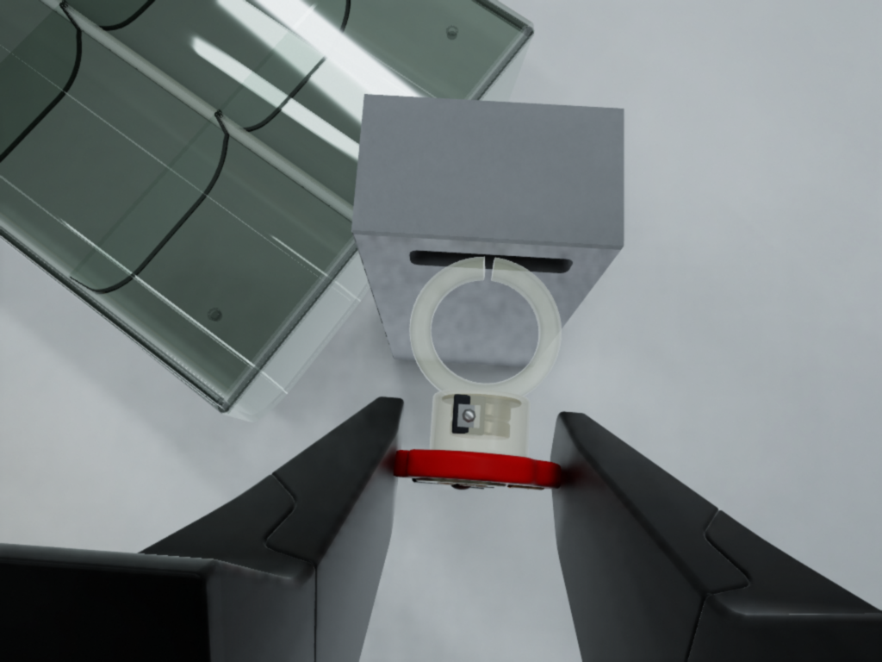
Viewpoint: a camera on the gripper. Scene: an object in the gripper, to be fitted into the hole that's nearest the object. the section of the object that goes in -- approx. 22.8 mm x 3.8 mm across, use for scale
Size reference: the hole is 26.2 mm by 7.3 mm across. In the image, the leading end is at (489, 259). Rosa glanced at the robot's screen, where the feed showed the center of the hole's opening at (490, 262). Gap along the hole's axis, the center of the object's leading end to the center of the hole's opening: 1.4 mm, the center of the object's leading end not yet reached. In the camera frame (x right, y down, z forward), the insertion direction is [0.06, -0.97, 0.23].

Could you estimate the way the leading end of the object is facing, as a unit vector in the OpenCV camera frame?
[0.07, -0.97, 0.23]
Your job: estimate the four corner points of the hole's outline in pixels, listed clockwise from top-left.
(408, 249), (575, 259), (566, 273), (410, 264)
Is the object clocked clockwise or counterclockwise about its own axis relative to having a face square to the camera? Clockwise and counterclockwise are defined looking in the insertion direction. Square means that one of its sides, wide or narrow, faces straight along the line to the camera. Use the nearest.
clockwise
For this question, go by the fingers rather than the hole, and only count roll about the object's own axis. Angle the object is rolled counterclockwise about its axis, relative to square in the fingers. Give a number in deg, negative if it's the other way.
+1
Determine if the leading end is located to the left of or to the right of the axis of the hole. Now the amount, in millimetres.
0 mm
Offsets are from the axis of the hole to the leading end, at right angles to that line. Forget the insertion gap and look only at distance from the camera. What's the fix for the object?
Move it away from the camera.
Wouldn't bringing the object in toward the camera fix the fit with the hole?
No
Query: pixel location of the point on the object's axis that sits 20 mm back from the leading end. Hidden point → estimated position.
(482, 387)
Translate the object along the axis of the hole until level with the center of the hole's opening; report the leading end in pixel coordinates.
(489, 250)
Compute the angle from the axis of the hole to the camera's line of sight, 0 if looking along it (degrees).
71
